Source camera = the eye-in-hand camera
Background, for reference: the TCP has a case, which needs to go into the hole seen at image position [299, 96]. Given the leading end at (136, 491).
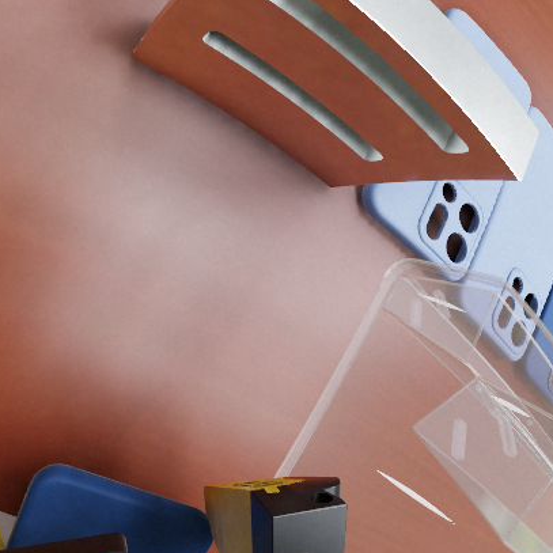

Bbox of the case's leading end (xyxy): [55, 458, 213, 523]
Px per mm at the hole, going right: 3.0
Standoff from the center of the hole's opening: 152.1 mm
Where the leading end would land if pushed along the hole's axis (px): (329, 128)
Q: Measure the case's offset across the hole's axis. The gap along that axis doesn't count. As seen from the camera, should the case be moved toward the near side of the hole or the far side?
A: near
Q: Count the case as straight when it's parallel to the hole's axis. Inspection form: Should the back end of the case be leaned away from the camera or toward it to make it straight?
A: The back end should be leaned 10° toward the camera.
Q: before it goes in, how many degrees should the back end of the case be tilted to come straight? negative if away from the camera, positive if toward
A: +10°
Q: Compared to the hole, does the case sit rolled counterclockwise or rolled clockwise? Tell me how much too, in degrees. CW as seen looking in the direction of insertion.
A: Counterclockwise, 4°
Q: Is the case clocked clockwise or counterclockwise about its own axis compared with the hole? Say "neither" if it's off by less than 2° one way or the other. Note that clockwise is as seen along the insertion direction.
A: Counterclockwise
